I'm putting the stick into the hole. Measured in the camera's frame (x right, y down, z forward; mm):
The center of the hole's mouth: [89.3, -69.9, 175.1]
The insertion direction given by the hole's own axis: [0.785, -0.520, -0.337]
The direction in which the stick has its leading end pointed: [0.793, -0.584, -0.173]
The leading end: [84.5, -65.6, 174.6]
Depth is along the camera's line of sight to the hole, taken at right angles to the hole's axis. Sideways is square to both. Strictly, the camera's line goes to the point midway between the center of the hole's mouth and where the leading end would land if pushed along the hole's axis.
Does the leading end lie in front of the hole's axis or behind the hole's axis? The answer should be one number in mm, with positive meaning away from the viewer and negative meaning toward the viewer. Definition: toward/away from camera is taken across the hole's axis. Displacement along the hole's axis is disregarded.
-2.7
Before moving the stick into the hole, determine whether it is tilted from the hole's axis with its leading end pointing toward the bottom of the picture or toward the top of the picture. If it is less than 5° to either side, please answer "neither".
neither
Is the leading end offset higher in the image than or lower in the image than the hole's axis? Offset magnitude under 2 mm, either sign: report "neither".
neither
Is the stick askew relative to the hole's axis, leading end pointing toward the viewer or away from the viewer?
away
